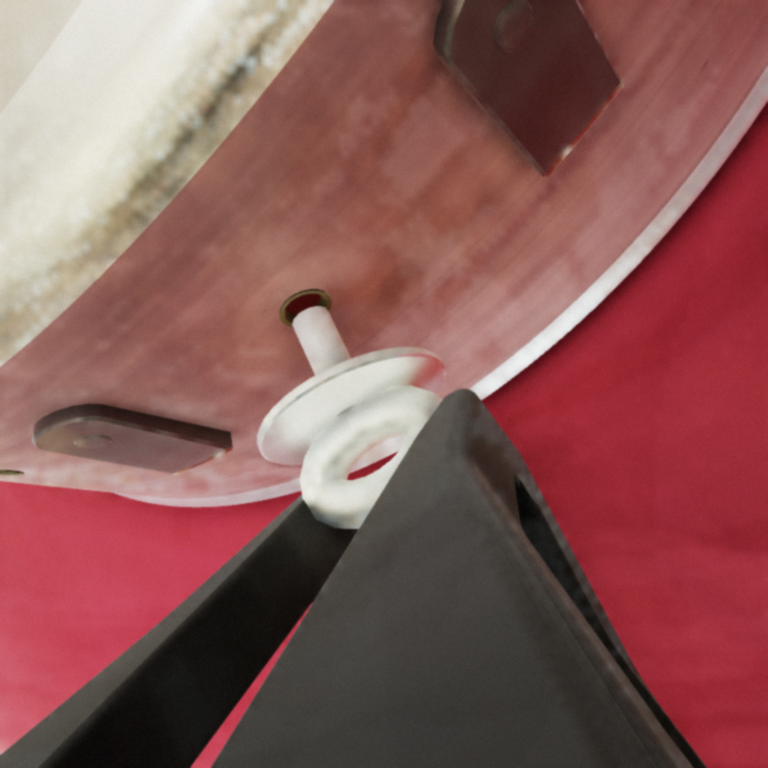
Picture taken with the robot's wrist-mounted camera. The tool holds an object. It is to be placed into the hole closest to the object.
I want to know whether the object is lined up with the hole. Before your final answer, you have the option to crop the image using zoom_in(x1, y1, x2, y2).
zoom_in(210, 280, 440, 510)
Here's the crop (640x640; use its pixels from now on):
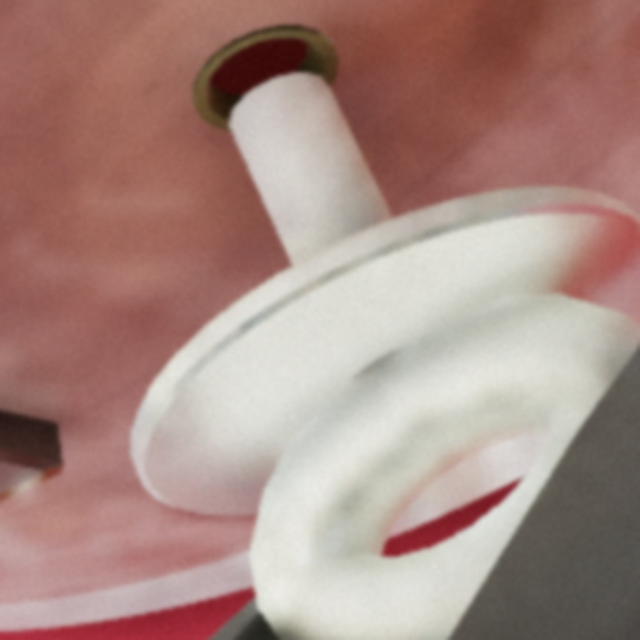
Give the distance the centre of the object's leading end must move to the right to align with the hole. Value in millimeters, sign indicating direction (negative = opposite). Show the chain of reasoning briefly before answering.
Leading end at (279, 106), hole at (267, 82)
Gap along the axis ≈ 1.6 mm
Pushed straight in, it lands at (269, 82)
Its miss has a component of 2.2 px to the right
Scale that way ≈ 19.14 px/mm
Offset = 2.2 / 19.14 = 0.1 mm
Answer: -0.1
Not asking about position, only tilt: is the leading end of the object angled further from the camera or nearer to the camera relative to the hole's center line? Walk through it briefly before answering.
Leading end at (279, 106)
20 mm back along its center line: (433, 433)
If it were straight, that would be at (413, 427)
The difference has a component of 15.6 px further from the camera
At about 9.05 px/mm, that's 15.6 / 9.05 = 1.7 mm
Its tail end leans asin(1.7 / 20) = 5° that way, so its leading end points nearer to the camera
Answer: nearer
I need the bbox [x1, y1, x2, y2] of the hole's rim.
[209, 41, 323, 122]
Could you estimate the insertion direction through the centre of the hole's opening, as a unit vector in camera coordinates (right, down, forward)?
[-0.37, -0.80, 0.48]
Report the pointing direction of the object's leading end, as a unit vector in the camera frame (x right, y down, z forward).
[-0.41, -0.82, 0.40]
